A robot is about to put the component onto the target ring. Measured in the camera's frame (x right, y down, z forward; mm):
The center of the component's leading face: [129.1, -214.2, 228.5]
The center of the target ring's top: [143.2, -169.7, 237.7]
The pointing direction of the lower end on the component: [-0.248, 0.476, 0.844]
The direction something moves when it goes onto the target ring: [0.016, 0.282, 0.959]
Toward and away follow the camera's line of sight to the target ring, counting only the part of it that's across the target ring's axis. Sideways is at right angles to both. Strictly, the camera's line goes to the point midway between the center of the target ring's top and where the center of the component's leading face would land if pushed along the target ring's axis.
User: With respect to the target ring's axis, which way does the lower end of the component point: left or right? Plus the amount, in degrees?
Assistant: Left, 7°
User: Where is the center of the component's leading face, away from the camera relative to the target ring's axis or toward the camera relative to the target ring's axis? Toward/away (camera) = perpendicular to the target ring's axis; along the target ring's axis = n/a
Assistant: Away
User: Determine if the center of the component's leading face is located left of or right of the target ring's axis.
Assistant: Left
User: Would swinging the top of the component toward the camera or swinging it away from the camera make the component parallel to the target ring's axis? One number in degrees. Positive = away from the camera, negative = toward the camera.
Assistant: -19
